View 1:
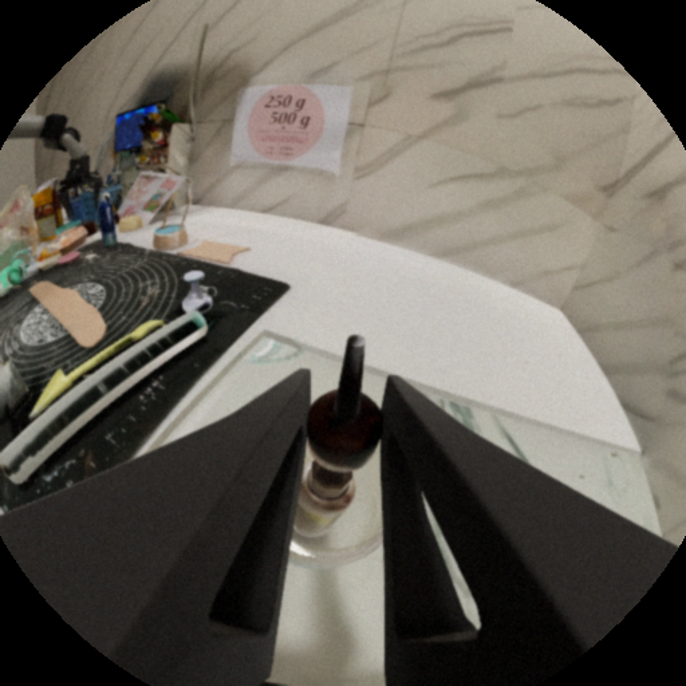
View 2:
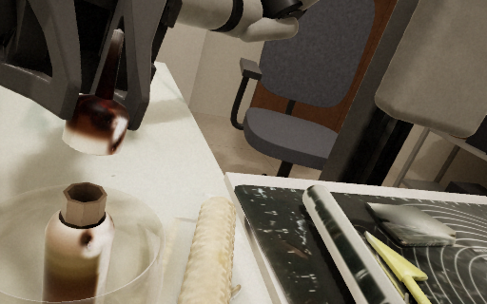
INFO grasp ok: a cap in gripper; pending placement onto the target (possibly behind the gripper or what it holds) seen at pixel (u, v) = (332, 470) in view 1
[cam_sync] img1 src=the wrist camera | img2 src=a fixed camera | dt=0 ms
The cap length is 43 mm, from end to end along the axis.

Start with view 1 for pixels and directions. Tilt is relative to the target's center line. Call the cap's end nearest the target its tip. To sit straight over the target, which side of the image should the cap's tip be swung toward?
Left
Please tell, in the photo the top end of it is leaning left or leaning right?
left
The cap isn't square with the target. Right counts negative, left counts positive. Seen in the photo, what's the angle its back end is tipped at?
5.1°
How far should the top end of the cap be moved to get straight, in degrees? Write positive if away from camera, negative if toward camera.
+6.9°
